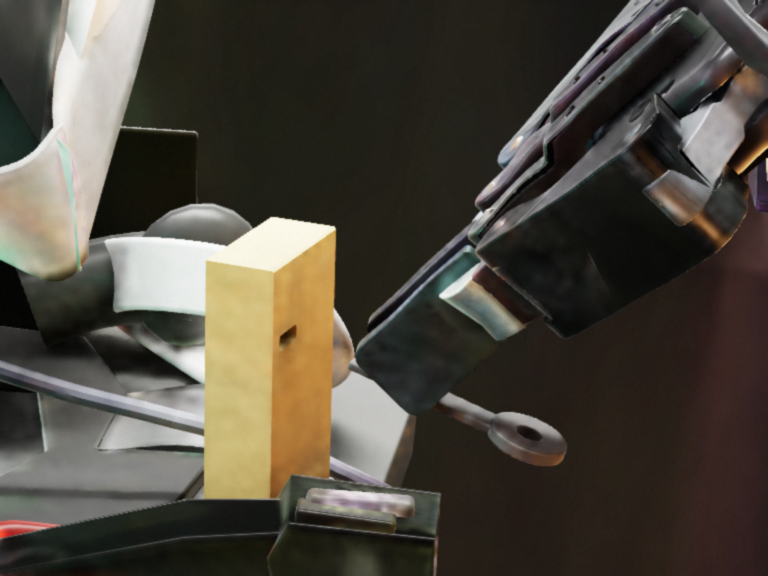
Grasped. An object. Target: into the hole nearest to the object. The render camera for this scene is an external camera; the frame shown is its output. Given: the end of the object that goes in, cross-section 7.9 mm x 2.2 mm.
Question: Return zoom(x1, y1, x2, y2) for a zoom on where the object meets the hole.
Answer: zoom(170, 230, 440, 500)
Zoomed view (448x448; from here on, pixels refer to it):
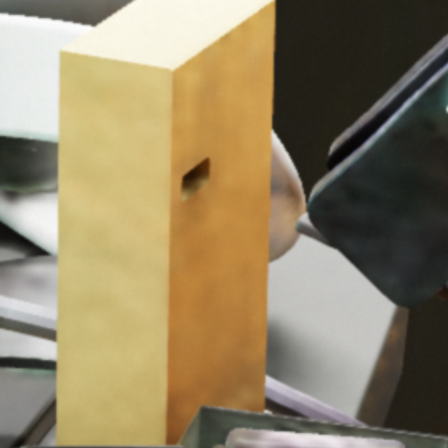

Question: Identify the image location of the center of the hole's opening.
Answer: (195, 179)

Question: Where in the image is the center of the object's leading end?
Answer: (305, 215)

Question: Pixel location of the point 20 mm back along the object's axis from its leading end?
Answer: (435, 276)

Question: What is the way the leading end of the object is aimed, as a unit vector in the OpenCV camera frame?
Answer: [-0.89, -0.40, 0.22]

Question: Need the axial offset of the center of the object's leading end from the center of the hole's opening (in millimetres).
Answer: 16 mm

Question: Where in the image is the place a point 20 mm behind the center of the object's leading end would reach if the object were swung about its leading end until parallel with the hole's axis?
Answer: (441, 239)

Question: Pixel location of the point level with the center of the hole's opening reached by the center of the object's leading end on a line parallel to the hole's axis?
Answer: (201, 197)

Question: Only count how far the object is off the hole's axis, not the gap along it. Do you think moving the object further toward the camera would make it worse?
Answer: No

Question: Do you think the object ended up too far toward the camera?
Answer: No

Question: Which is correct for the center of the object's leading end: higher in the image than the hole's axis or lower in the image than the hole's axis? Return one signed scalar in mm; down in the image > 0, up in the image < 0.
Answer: 2

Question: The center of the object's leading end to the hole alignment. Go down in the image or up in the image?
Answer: Up

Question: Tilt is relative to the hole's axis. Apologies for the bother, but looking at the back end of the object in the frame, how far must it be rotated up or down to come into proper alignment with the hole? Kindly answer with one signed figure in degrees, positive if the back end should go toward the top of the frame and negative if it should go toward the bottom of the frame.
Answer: +15°

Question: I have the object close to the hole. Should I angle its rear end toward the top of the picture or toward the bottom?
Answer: Top

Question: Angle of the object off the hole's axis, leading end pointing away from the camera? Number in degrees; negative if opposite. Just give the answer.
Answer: -8

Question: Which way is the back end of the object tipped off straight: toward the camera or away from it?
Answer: The back end is tipped away from the camera.

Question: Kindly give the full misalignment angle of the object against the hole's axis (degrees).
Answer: 16°
